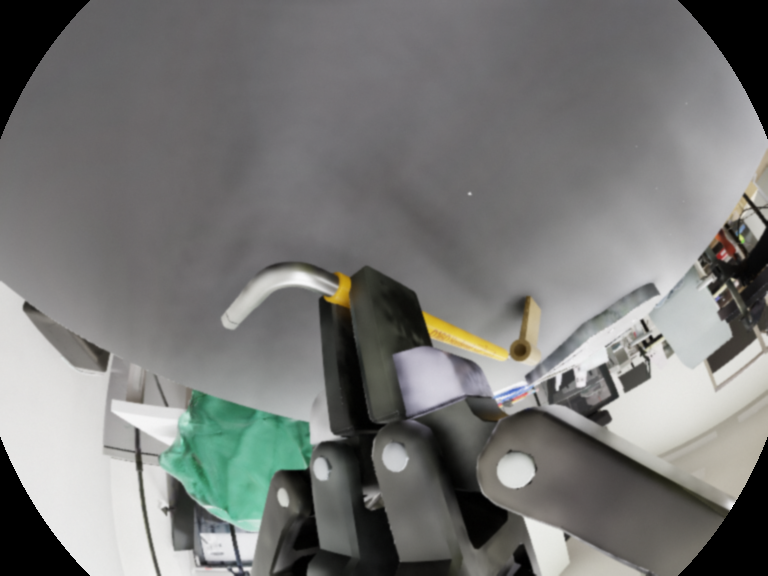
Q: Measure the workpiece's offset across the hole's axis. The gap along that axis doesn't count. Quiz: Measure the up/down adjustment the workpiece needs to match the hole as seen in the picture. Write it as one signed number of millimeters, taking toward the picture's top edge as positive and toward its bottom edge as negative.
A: +7.1 mm
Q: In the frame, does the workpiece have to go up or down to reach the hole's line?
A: It has to go up in the frame.
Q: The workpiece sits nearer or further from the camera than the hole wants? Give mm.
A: Further, 3.6 mm.
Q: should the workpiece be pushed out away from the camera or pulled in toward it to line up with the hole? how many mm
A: pulled in toward the camera, 3.6 mm
